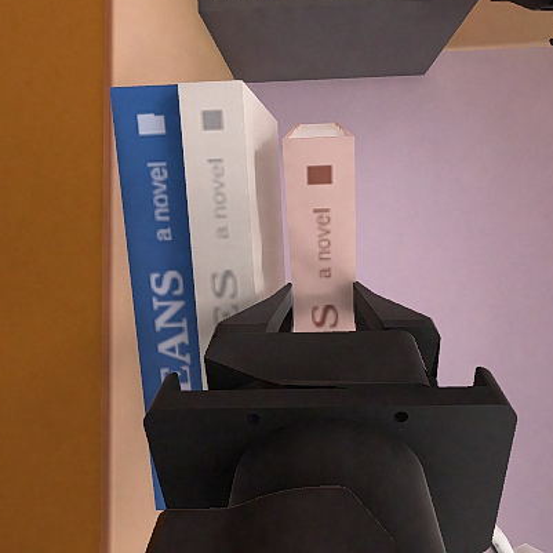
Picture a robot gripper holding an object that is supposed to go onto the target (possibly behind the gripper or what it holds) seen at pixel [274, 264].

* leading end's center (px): [300, 274]
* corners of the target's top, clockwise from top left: [241, 79], [277, 121], [289, 348], [268, 513]
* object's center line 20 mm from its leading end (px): [325, 273]
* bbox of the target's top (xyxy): [241, 79, 289, 513]
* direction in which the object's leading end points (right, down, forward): [-1.00, 0.04, 0.03]
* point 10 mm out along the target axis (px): [287, 263]
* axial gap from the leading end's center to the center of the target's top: 18.8 mm
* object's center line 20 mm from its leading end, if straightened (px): [325, 273]
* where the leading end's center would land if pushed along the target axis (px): [277, 275]

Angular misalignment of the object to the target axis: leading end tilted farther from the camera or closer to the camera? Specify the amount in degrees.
1° farther

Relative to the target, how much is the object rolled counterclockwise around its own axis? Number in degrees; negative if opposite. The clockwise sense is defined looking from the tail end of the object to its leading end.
+9

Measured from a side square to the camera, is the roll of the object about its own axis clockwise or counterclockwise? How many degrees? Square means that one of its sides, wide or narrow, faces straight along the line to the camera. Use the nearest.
28° counterclockwise

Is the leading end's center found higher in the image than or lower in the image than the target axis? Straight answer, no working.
lower

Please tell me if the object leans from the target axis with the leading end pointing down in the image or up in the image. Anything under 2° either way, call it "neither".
neither

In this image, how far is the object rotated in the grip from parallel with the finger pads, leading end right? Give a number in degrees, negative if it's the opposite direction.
-90
